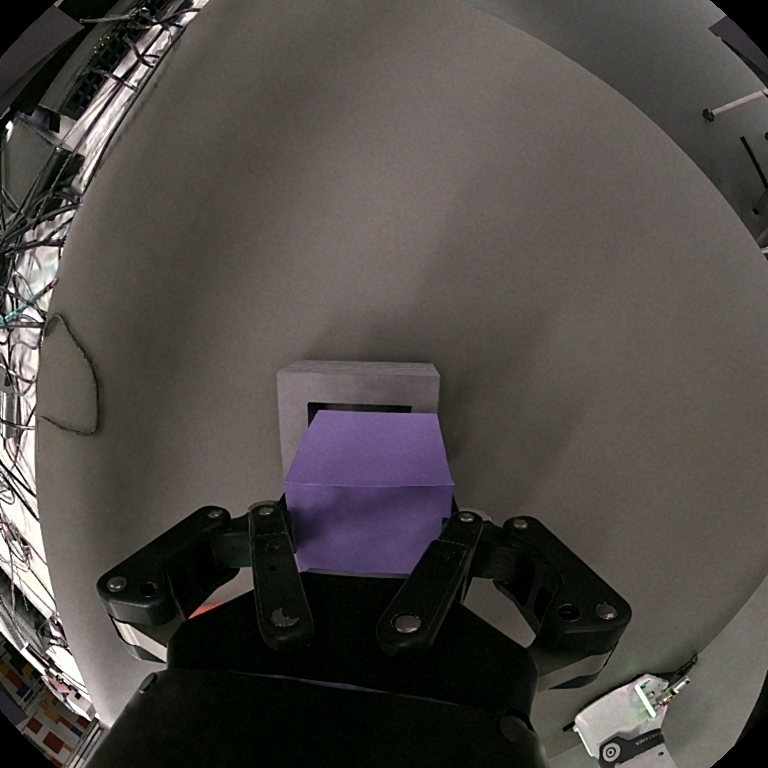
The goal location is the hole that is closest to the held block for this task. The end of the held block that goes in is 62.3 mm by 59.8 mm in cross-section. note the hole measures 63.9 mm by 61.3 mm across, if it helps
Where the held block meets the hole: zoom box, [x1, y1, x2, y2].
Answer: [270, 350, 530, 610]
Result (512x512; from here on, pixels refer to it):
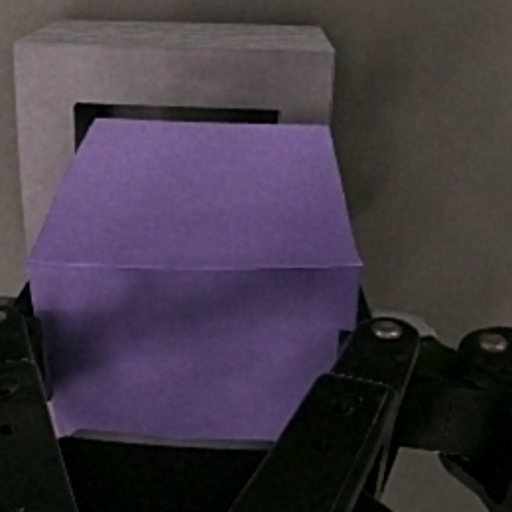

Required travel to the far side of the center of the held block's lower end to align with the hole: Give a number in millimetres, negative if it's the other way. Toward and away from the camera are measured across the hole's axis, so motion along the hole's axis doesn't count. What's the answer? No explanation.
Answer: 7

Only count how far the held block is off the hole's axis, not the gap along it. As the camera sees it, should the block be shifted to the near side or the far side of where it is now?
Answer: the far side

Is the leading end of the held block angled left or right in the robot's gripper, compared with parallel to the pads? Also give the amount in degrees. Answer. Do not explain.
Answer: 0 degrees

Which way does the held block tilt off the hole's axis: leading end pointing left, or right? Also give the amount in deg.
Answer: 1 degree left

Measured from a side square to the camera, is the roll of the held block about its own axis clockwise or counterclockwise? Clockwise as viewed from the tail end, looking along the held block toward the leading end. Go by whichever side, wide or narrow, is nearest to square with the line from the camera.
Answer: counterclockwise

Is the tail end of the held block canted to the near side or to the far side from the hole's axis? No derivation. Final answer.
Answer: far side

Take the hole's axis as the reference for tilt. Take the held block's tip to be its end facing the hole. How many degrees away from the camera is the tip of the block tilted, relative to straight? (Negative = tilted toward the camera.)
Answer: -7°
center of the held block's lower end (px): [212, 219]
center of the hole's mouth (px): [176, 201]
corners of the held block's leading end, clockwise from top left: [94, 116], [333, 124], [316, 306], [108, 297]
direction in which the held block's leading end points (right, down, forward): [0.05, -0.32, 0.95]
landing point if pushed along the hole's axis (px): [216, 188]
